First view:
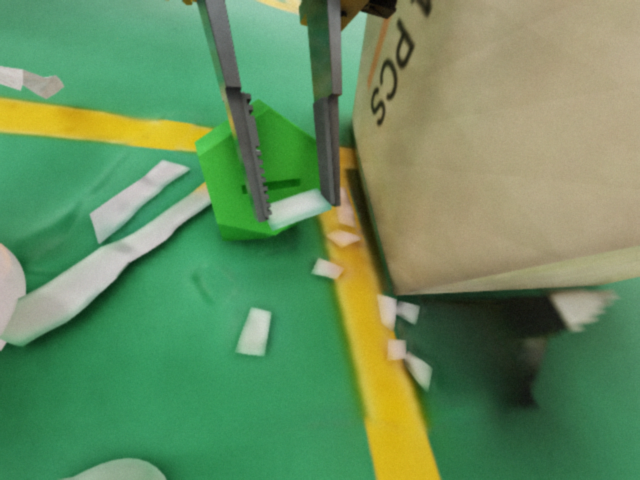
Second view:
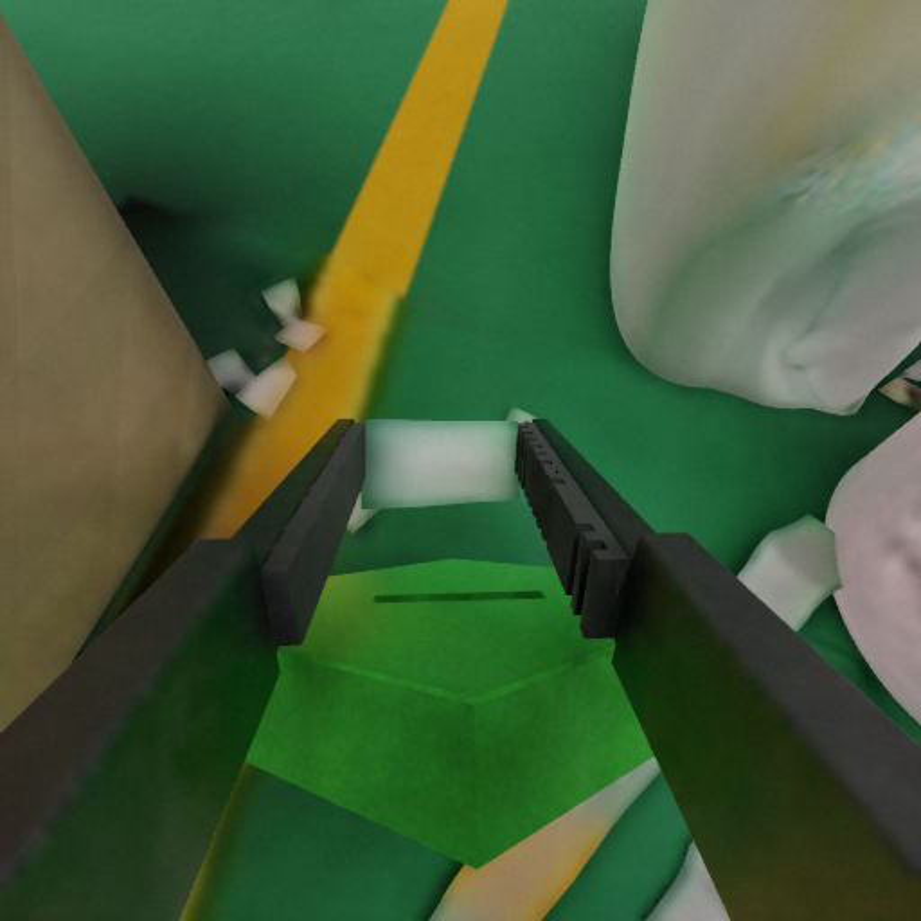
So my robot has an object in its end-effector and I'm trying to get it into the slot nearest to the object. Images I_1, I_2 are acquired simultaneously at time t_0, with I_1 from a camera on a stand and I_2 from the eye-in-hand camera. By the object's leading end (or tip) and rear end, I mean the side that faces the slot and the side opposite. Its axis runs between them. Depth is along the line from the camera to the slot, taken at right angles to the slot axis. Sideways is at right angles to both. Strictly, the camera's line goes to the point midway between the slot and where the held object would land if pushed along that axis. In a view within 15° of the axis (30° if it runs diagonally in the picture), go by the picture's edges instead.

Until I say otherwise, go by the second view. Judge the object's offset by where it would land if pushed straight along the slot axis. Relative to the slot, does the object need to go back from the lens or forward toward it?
Back from the lens, 2.0 mm.

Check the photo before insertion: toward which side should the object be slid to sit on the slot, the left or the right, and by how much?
The right, 3.7 mm

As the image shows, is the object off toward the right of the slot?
No

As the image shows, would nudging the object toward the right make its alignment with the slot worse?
No
